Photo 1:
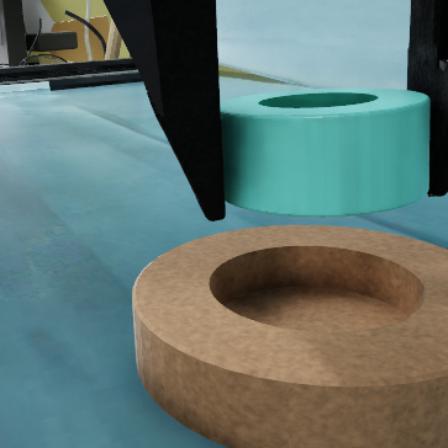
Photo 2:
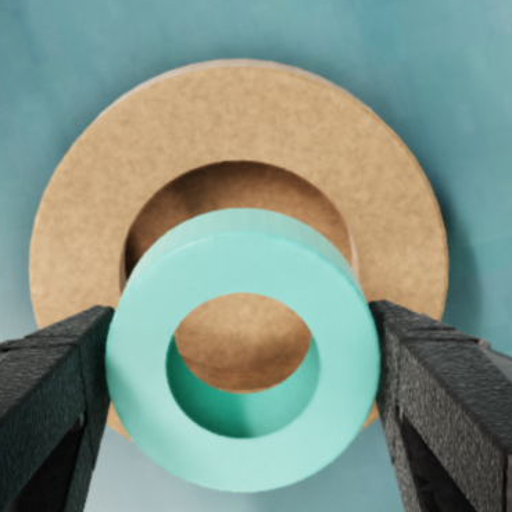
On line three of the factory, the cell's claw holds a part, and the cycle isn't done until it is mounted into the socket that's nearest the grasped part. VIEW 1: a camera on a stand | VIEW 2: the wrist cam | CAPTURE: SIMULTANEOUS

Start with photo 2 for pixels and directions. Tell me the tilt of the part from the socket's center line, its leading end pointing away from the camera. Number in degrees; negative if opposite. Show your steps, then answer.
If it were straight, the part would be seen about 20° from end-on
It's seen about 18° from end-on
Its tail end leans 20 - 18 = 2° towards the camera, so its leading end points away from the camera
Answer: +2

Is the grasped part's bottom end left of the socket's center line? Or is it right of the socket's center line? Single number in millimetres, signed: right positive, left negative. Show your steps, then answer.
Leading end at (242, 328), socket at (238, 278)
Gap along the axis ≈ 22.5 mm
Pushed straight in, it lands at (241, 289)
Its miss has a component of 1.6 px right
Scale that way ≈ 5.16 px/mm
Offset = 1.6 / 5.16 = 0.3 mm
Answer: +0.3

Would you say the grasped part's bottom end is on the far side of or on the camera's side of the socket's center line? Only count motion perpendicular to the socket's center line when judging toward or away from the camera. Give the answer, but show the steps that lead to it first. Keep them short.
Photo 2: leading end at (242, 328), socket at (238, 278)
Photo 1: leading end at (318, 188), socket at (313, 282)
Let g be the gap along the axis, d the offset away from photo 2's camera, and s the offset to the right in photo 2
s ≈ 0.3 mm
In photo 2 it looks 8.7 mm out along the axis: 0.29 g + 0.96 d = 8.7
In photo 1 it looks 19.8 mm out along the axis: 0.92 g - 0.37 d + 0.15 s = 19.8
Solving: g = 22.4 mm, d = 2.3 mm
Answer: far side

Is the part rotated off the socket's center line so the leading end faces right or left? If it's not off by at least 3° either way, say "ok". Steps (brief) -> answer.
Leading end at (242, 328)
10 mm back along its center line: (242, 347)
If it were straight, that would be at (243, 349)
The difference has a component of 1.0 px left
At about 6.11 px/mm, that's 1.0 / 6.11 = 0.2 mm
Its tail end leans asin(0.2 / 10) = 1° that way, so its leading end points right
Answer: ok
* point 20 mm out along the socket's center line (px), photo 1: (313, 196)
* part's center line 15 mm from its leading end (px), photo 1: (317, 118)
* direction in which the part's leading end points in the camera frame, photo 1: [0.08, 0.97, 0.21]
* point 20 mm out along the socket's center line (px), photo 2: (240, 311)
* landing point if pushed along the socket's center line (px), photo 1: (318, 286)
